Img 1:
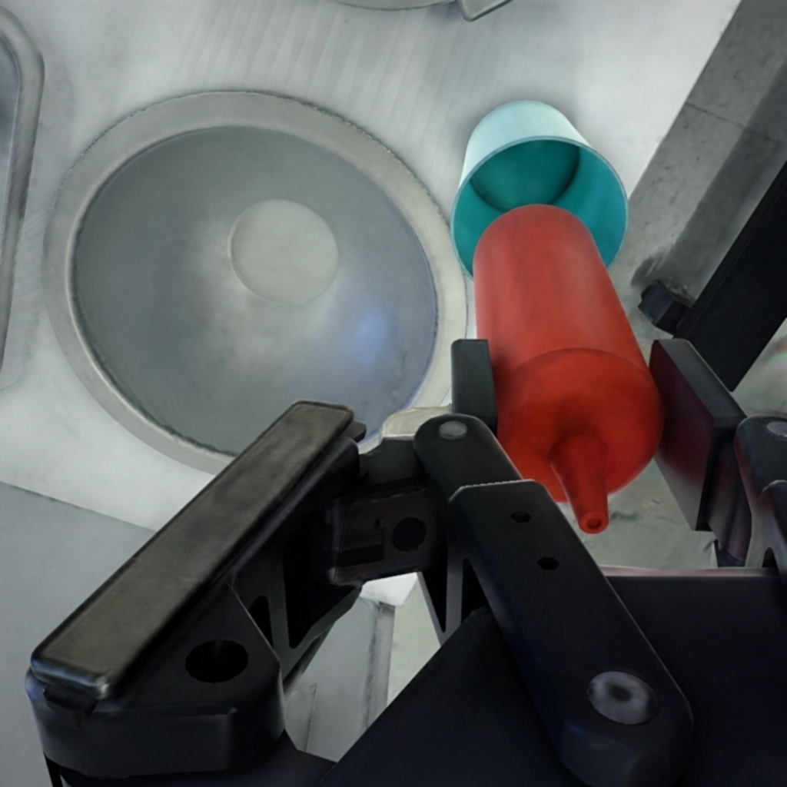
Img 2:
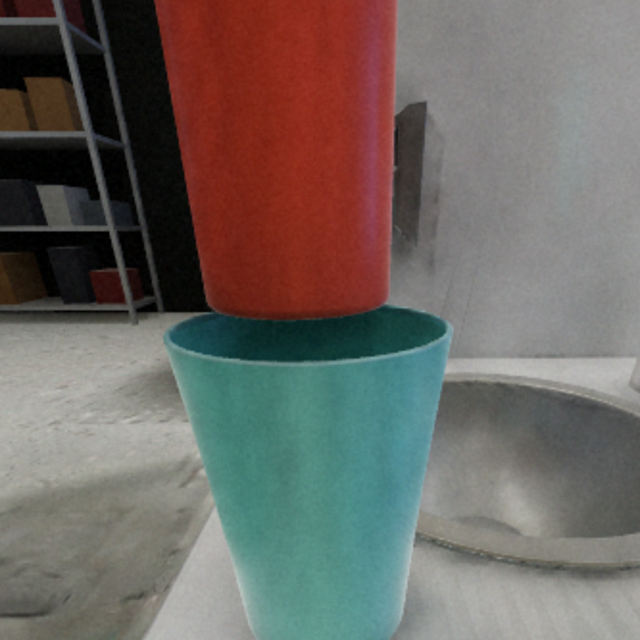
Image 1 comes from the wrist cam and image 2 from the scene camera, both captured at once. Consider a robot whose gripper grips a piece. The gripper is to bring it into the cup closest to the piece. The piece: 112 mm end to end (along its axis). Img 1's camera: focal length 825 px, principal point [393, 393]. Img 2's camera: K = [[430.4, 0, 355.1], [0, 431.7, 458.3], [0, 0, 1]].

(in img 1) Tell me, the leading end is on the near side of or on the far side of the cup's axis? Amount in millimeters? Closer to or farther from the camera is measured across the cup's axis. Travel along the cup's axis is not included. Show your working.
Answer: Img 1: leading end at [534, 261], cup at [538, 225]
Img 2: leading end at [300, 304], cup at [311, 323]
Let g be the gap along the axis, d the offset away from img 1's camera, and s the offset to the right in img 1
s ≈ -3.4 mm
In img 1 it looks 9.3 mm out along the axis: 0.35 g + 0.94 d + 0.02 s = 9.3
In img 2 it looks 3.6 mm out along the axis: 0.98 g + 0.17 d - 0.1 s = 3.6
Solving: g = 1.7 mm, d = 9.3 mm
Final answer: 9.3 mm to the far side
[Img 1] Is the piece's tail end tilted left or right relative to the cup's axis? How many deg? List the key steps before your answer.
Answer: Leading end at [534, 261]
50 mm back along its center line: [553, 345]
If it were straight, that would be at [552, 345]
The difference has a component of 1.2 px right
At about 4.46 px/mm, that's 1.2 / 4.46 = 0.3 mm
Its tail end leans asin(0.3 / 50) = 0° that way
Final answer: 0°
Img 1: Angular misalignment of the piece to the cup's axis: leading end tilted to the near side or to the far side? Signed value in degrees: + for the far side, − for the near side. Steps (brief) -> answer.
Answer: If it were straight, the piece would be seen about 23° from end-on
It's seen about 23° from end-on
Its tail end leans 23 - 23 = 0°
Final answer: 0
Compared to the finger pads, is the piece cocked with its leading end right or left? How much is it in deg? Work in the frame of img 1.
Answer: 1° right
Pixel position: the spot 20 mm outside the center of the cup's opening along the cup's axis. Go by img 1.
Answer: [545, 252]
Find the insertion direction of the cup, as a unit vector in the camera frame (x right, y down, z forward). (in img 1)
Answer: [0.06, -0.52, 0.85]
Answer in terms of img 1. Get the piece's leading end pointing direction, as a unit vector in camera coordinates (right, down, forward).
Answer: [0.06, -0.52, 0.85]
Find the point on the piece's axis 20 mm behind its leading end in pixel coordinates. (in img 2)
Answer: [291, 181]
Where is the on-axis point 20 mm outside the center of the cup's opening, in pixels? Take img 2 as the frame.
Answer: [304, 189]
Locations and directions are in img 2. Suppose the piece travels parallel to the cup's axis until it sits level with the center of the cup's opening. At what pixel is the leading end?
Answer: [301, 313]
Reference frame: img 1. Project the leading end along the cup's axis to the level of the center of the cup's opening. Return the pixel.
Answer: [533, 259]
